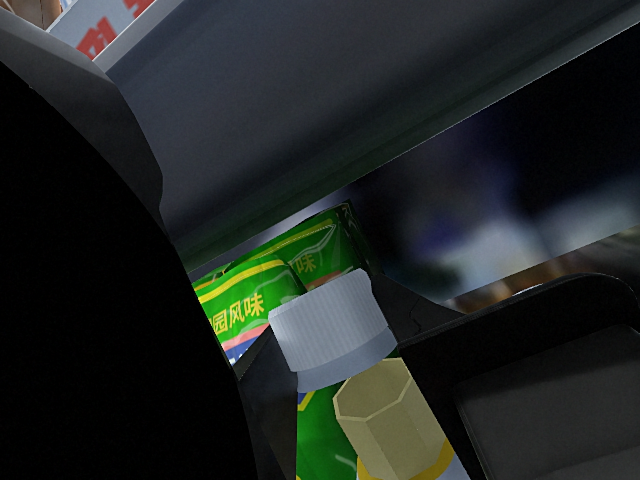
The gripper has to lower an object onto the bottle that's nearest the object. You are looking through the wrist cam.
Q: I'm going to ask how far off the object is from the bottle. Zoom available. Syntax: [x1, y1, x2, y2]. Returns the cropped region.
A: [250, 260, 470, 480]
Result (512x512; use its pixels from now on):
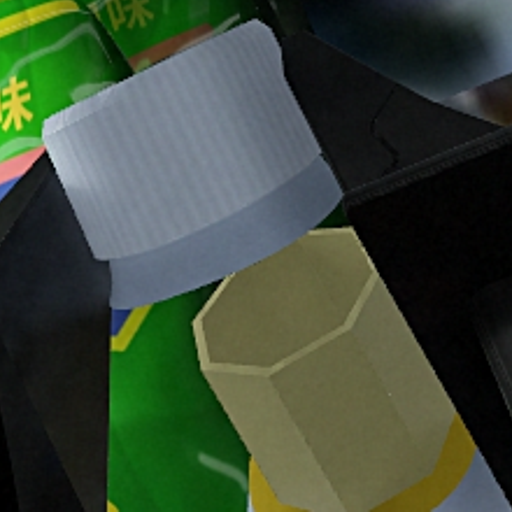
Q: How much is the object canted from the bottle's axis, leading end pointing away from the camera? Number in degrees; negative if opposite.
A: -13
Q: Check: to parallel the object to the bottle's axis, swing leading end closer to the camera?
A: no
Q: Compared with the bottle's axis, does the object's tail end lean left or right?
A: right
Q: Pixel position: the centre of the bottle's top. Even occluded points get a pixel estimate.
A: (283, 294)
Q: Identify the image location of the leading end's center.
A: (230, 237)
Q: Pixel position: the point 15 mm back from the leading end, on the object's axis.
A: (184, 140)
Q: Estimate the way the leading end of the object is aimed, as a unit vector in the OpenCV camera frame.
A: [0.43, 0.89, -0.14]
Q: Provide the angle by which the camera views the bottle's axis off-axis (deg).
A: 60
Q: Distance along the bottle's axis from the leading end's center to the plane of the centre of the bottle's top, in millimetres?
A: 11.2 mm
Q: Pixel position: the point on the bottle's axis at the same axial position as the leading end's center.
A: (246, 229)
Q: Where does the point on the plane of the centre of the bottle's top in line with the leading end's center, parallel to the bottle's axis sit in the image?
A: (267, 302)
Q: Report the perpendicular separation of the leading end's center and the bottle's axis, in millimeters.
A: 2.7
